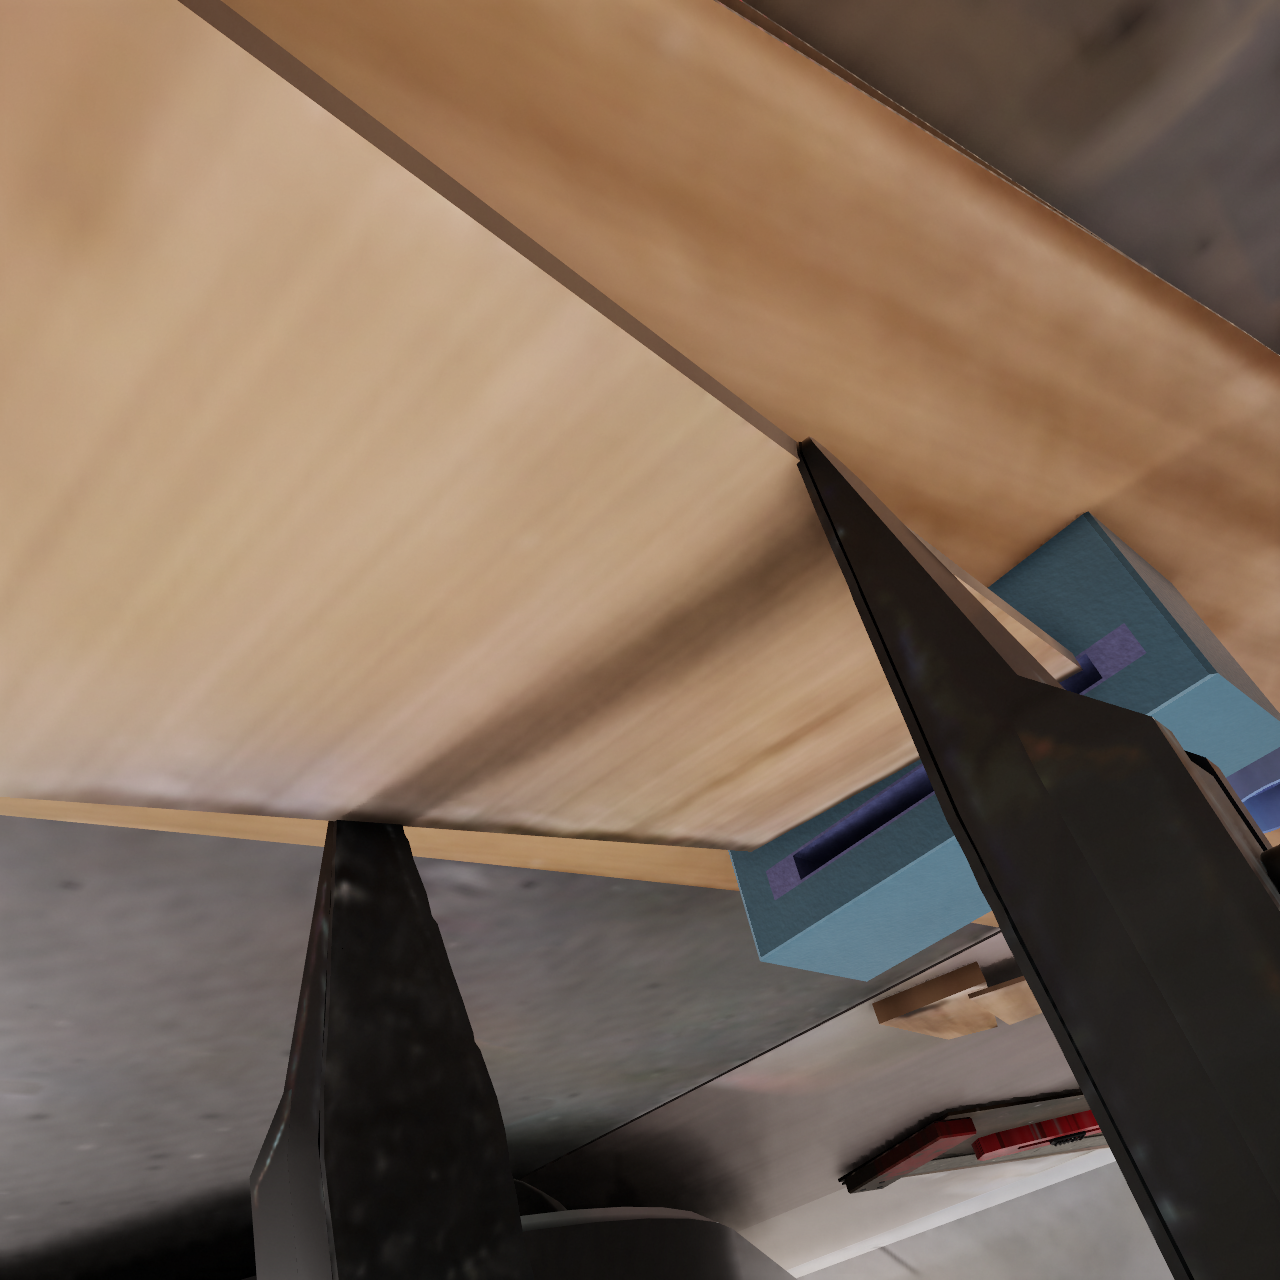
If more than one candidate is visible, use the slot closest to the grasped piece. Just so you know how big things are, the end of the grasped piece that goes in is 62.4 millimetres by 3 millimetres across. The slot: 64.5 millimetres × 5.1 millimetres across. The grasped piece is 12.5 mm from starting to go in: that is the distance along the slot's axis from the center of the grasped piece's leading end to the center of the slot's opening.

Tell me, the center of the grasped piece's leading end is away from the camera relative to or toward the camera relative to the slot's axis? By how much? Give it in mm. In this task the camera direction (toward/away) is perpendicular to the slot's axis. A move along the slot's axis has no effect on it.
toward, 2.3 mm
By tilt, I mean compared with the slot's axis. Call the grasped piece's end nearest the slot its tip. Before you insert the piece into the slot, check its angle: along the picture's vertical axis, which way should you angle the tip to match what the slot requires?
Down
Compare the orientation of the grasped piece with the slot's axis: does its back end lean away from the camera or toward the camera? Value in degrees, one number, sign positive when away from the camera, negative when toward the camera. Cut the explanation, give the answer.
-14
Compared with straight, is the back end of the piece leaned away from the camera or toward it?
Toward the camera
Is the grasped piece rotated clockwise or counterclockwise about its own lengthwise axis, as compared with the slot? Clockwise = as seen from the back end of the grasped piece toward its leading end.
clockwise
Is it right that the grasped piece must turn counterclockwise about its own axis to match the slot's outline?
yes
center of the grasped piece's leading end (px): [898, 760]
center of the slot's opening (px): [930, 776]
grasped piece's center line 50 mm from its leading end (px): [732, 712]
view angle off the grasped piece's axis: 24°
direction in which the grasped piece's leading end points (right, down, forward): [0.61, 0.22, 0.76]
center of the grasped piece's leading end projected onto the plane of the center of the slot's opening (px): [942, 779]
